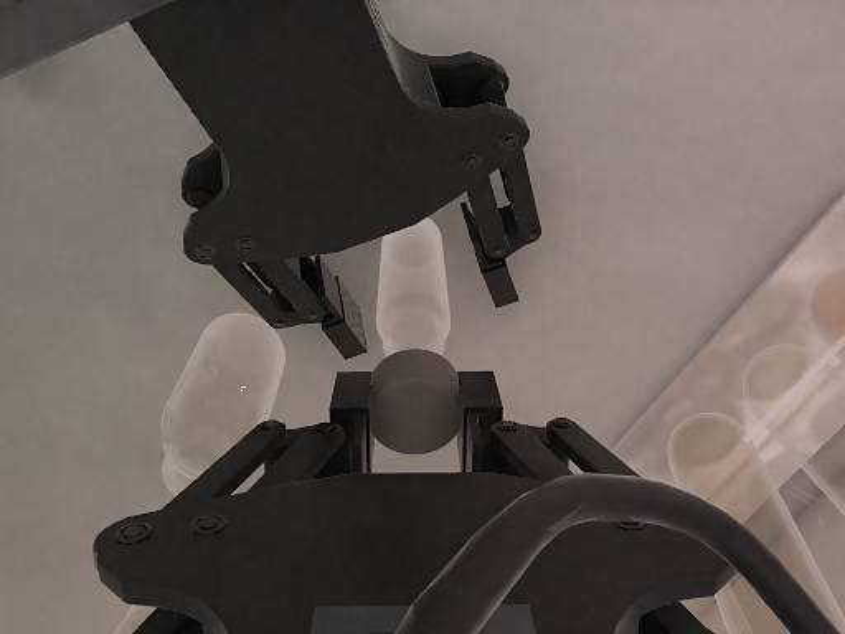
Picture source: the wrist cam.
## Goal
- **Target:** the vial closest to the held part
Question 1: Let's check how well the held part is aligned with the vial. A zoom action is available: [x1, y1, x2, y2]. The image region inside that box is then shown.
[290, 260, 500, 470]
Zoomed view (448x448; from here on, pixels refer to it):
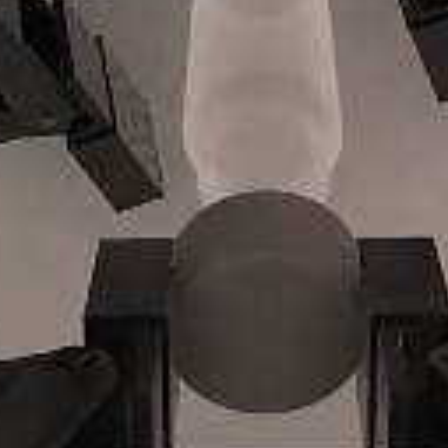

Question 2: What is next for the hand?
Swing the held part's tail end 4.8 deg to the near side, pivoting on its leading end. Shift the held part 6 mm to the far side. Then push it straight on.

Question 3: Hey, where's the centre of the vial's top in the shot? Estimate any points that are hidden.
[264, 183]

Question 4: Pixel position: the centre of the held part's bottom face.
[265, 267]

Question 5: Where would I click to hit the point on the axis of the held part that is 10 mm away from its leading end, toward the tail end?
[265, 325]

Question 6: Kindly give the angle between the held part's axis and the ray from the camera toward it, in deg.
35.6

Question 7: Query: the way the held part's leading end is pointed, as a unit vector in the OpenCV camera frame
[-0.01, -0.51, 0.86]

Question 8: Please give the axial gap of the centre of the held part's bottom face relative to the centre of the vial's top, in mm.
30

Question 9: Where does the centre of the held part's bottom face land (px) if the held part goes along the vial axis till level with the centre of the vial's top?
[261, 141]

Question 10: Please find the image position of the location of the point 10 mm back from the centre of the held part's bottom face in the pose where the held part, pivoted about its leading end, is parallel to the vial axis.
[266, 318]
